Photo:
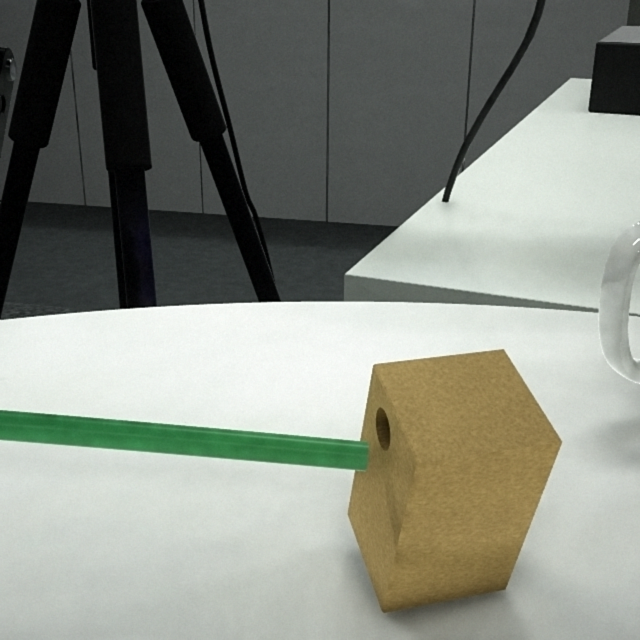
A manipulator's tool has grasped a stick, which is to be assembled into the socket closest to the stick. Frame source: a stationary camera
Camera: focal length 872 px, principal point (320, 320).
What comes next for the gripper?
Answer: Swing the stick's back end 12 deg toward the bottom of the picture and 10 deg toward the viewer, pivoting on its leading end. Move the stick 6.7 mm toward the top of the picture and 3.6 mm toward the viewer. Then slide it straight in.
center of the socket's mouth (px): (382, 429)
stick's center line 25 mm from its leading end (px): (275, 448)
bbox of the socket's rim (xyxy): [375, 407, 390, 451]
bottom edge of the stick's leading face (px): (365, 471)
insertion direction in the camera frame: [0.96, -0.10, 0.25]
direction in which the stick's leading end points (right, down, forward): [1.00, 0.09, 0.05]
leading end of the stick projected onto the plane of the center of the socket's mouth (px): (382, 454)
